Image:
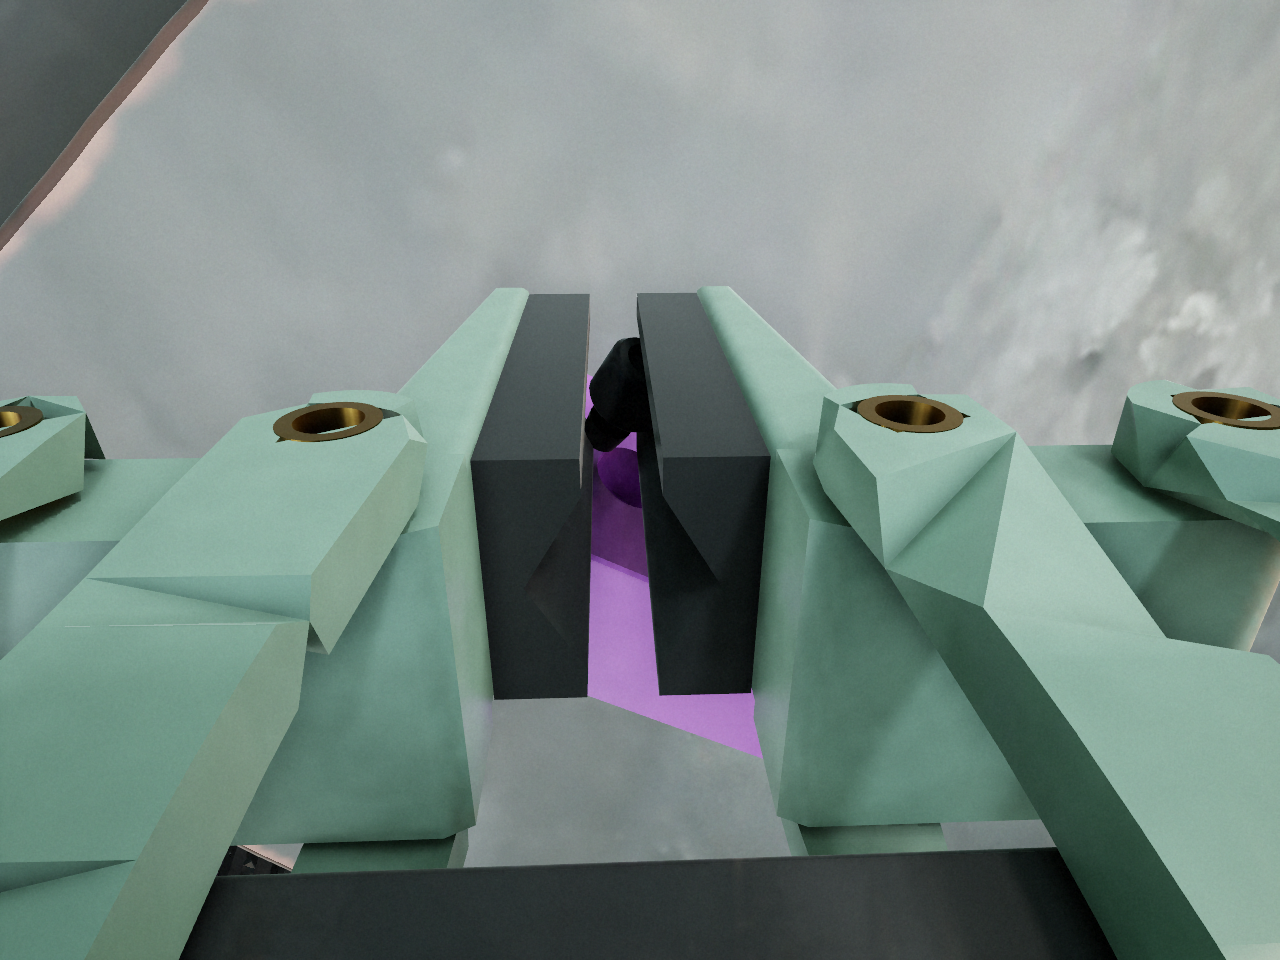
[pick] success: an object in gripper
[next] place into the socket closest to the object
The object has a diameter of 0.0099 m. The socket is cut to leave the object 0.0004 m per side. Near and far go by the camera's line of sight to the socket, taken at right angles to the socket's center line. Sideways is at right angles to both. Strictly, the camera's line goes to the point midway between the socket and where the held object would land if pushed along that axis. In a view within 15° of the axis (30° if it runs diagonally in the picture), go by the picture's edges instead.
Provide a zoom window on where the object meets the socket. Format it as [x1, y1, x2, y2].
[460, 320, 740, 600]
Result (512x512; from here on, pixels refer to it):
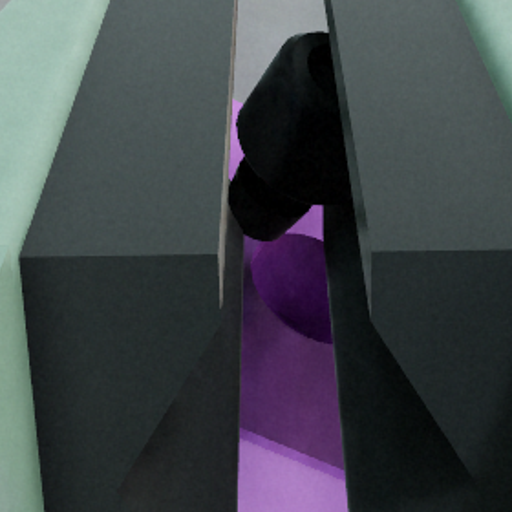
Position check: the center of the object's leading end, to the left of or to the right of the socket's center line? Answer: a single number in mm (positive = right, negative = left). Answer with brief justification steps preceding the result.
Leading end at (252, 217), socket at (315, 287)
Gap along the axis ≈ 3.4 mm
Pushed straight in, it lands at (232, 247)
Its miss has a component of 91.6 px left
Scale that way ≈ 13.55 px/mm
Offset = 91.6 / 13.55 = 6.8 mm
Final answer: -6.8
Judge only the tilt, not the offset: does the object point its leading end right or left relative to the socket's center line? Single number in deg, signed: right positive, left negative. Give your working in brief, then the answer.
Leading end at (252, 217)
10 mm back along its center line: (319, 124)
If it were straight, that would be at (315, 120)
The difference has a component of 5.2 px right
At about 14.84 px/mm, that's 5.2 / 14.84 = 0.4 mm
Its rear end leans asin(0.4 / 10) = 2° that way, so its leading end points left
Final answer: -2
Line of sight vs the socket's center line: 51 degrees
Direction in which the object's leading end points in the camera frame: [-0.49, 0.60, 0.63]
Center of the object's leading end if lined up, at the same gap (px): (336, 258)
